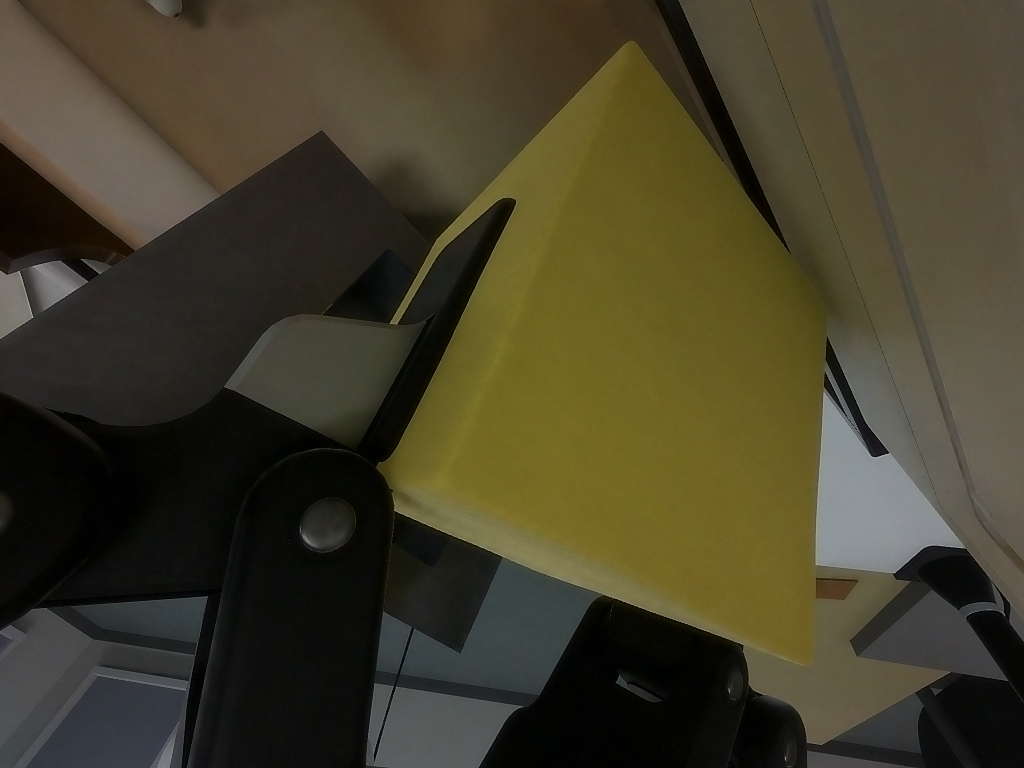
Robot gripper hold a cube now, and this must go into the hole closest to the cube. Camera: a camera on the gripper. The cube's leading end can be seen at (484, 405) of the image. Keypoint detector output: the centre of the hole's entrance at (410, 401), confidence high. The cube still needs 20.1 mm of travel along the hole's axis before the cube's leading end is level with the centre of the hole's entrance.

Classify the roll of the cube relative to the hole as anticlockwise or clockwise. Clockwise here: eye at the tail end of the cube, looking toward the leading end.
Anticlockwise
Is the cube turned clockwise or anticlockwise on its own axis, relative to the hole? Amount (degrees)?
Anticlockwise, 9.4°
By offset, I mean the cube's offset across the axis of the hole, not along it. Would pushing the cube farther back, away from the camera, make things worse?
Yes
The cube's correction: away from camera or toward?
Toward the camera.
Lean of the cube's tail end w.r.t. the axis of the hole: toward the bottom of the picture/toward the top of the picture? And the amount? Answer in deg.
Down, 0.2°
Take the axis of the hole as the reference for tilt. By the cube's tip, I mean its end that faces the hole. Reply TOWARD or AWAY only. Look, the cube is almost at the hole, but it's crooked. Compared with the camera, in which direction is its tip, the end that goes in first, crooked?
AWAY
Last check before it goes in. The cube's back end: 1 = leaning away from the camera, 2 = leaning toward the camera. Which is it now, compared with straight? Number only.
2
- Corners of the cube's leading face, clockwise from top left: (435, 239), (596, 365), (532, 569), (301, 471)
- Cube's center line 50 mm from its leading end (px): (654, 367)
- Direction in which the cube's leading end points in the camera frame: [-0.56, 0.15, 0.81]
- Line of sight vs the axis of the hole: 27.4°
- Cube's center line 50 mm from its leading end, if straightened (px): (670, 361)
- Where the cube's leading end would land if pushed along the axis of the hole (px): (442, 415)
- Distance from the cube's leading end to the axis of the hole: 10.6 mm
